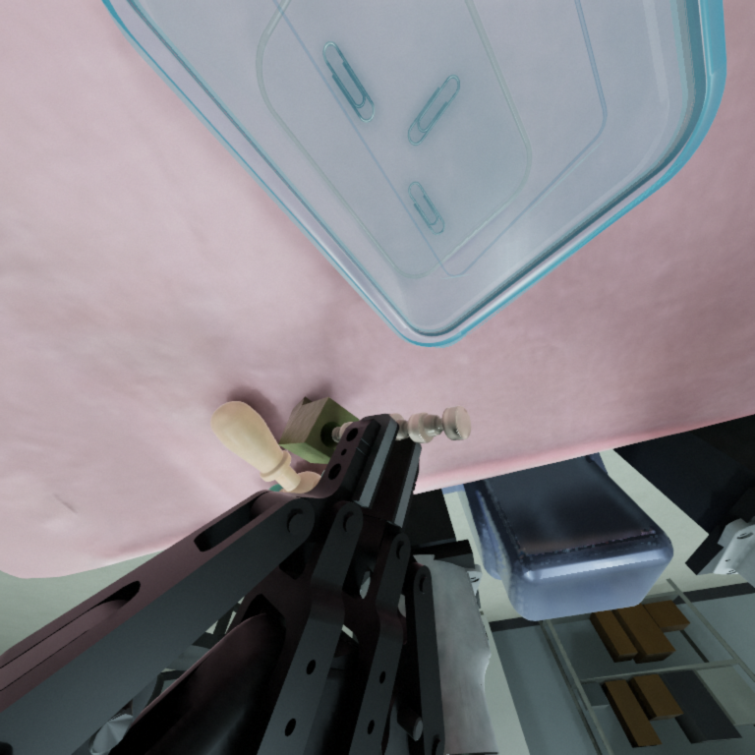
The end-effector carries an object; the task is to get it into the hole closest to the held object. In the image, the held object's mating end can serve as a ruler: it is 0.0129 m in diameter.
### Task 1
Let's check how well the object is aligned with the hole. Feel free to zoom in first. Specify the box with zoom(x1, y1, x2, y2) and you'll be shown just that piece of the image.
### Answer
zoom(290, 380, 390, 480)
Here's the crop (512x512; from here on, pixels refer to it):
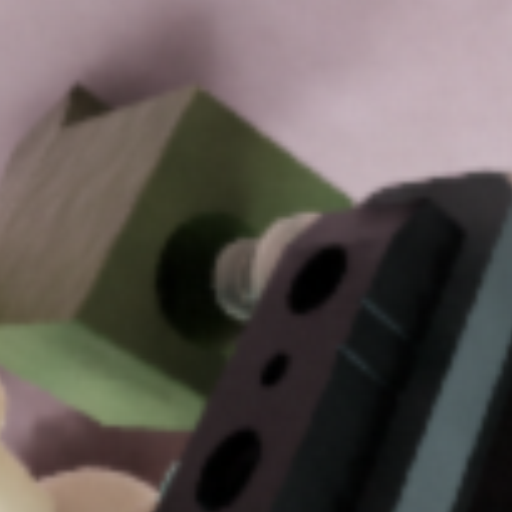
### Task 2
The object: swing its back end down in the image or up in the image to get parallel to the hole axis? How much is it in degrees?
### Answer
Up, 0.6 degrees
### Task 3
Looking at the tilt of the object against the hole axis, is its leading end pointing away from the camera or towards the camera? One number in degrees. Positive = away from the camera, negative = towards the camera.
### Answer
-3.1
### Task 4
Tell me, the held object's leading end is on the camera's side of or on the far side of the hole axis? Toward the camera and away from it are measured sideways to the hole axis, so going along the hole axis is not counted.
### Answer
Far side
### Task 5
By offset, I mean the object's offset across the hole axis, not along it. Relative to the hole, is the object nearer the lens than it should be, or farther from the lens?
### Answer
Farther
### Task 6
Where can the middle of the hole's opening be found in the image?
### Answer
(215, 279)
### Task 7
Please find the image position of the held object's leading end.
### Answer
(240, 280)
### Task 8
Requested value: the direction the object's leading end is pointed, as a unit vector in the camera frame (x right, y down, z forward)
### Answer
[-0.70, 0.21, 0.68]
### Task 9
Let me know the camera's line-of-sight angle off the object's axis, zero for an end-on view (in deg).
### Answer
35.4 degrees
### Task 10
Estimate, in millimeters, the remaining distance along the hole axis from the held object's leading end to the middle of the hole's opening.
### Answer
2 mm
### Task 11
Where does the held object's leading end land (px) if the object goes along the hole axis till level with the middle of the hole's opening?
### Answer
(228, 281)
